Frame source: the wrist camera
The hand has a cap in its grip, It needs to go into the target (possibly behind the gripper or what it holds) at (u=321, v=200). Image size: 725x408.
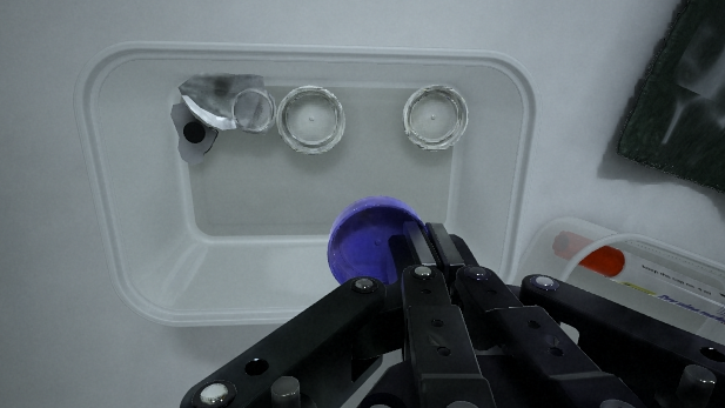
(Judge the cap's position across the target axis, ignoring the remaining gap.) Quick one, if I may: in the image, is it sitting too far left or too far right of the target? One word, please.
right
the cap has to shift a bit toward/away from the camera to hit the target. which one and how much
toward, 18.1 mm
